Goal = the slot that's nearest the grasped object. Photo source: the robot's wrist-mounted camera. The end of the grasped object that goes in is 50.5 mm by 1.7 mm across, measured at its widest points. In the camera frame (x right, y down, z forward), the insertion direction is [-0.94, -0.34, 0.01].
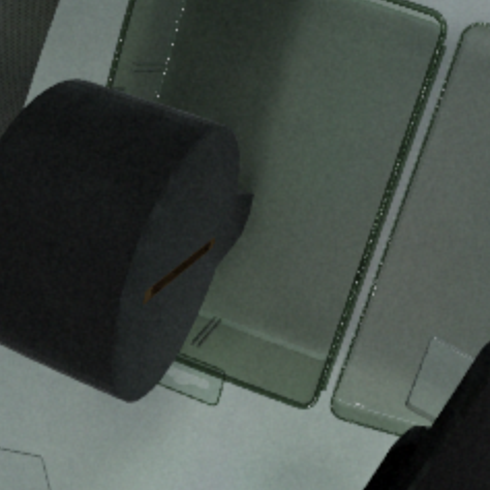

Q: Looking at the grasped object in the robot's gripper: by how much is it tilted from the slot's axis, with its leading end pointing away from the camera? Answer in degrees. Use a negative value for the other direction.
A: +2.5
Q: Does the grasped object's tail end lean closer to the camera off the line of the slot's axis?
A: Yes
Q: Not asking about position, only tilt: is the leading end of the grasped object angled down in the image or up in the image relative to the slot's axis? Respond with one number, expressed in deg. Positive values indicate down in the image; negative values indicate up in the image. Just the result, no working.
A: -10.4
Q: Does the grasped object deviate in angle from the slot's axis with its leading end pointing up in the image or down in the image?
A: Up
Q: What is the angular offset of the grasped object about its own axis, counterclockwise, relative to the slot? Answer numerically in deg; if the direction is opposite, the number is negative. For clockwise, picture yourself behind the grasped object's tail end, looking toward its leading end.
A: -0.8
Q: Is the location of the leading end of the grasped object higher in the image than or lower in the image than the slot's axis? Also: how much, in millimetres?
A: Lower, 3.7 mm
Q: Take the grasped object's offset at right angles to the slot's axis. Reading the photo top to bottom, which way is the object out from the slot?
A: Toward the bottom
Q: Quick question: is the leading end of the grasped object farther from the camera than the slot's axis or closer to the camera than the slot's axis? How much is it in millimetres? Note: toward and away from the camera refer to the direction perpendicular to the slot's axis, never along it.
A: Can't tell exactly from this view: probably between 41.0 mm closer and 30.0 mm closer. I'd look again from closer, or from another side.
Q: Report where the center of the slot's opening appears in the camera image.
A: (183, 266)
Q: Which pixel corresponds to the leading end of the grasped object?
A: (420, 365)
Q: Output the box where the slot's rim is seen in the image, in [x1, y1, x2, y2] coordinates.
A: [150, 240, 211, 298]
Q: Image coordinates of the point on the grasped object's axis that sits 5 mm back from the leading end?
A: (435, 374)
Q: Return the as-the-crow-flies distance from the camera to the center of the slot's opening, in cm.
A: 22.4 cm
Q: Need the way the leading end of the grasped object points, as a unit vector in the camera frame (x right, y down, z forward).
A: [-0.87, -0.49, 0.07]
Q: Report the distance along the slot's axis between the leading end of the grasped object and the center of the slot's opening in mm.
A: 80.5 mm
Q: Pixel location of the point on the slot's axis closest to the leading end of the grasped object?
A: (413, 350)
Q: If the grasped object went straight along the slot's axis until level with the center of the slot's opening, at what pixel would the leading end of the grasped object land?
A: (151, 267)
